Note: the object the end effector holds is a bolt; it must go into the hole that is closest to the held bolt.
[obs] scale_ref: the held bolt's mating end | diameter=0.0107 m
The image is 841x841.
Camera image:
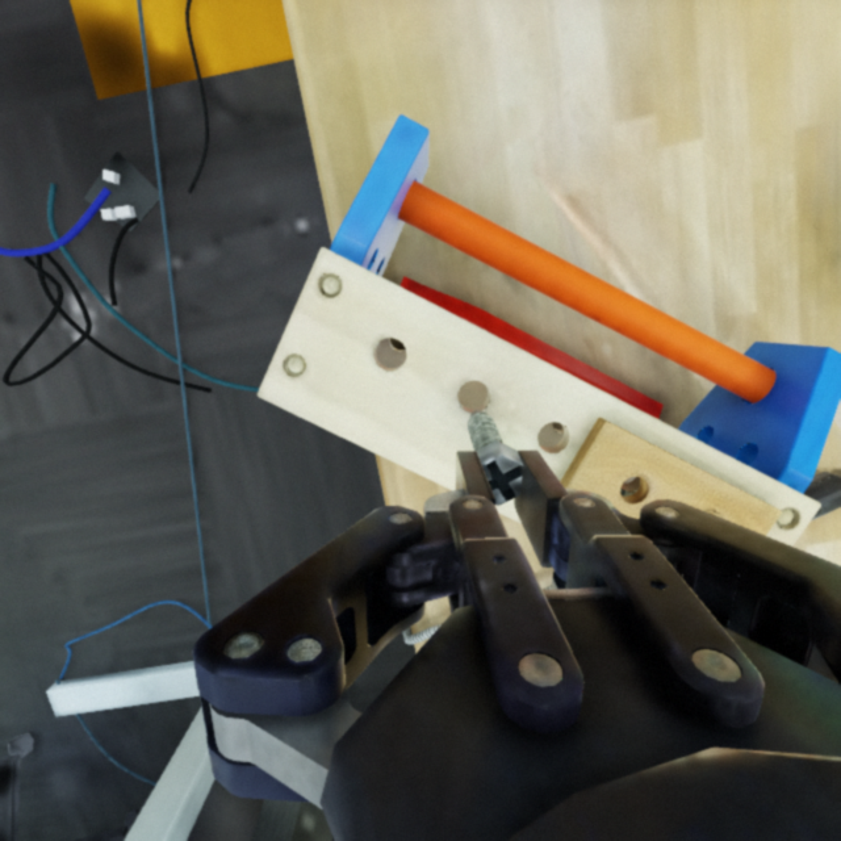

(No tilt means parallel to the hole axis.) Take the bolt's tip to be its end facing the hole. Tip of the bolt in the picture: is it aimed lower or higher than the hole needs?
higher

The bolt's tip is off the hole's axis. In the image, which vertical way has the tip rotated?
Up

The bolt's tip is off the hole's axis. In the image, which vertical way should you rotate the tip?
Down

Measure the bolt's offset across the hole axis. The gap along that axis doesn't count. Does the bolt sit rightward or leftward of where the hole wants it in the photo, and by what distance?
Rightward, 1.1 mm

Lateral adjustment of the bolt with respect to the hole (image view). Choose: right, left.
Left

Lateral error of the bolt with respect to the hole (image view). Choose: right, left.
Right

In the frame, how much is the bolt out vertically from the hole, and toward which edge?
7.0 mm, toward the bottom edge

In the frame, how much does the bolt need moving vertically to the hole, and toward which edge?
7.0 mm, toward the top edge

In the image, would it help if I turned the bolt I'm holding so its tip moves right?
Yes

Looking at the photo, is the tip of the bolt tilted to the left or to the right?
To the left.

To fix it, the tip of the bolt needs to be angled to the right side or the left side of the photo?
It needs to be angled to the right side.
